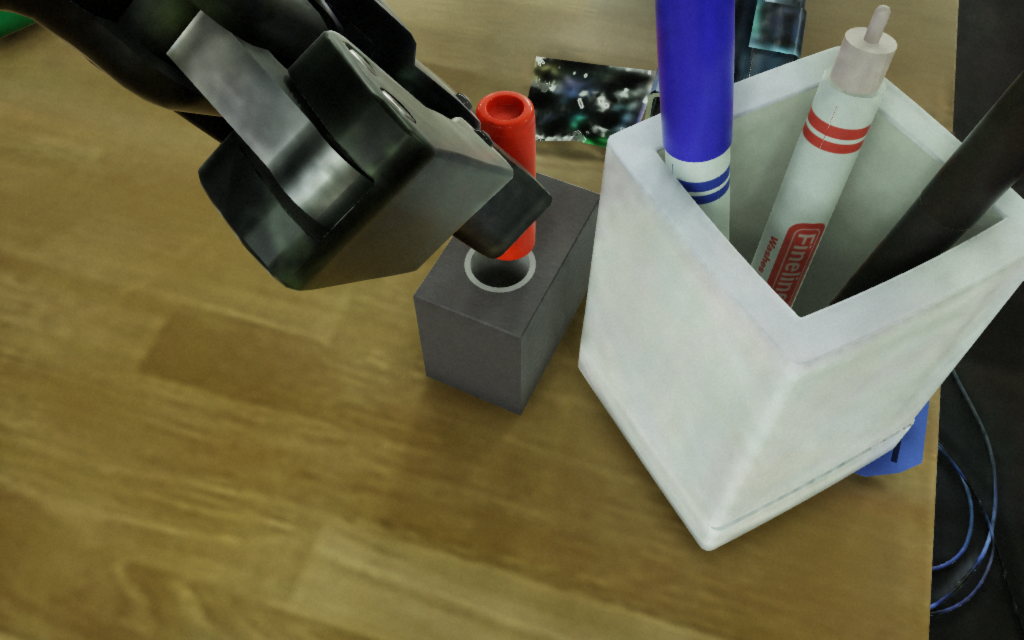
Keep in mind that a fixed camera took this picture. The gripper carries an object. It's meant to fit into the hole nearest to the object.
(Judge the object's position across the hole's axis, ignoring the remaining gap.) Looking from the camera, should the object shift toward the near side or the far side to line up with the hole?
Near side
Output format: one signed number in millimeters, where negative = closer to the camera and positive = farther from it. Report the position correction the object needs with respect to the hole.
-2.9
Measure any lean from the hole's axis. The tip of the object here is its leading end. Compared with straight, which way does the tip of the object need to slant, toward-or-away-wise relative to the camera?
Away from the camera
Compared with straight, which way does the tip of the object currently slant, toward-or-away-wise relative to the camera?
Toward the camera
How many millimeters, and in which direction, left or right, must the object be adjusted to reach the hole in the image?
2.3 mm, left
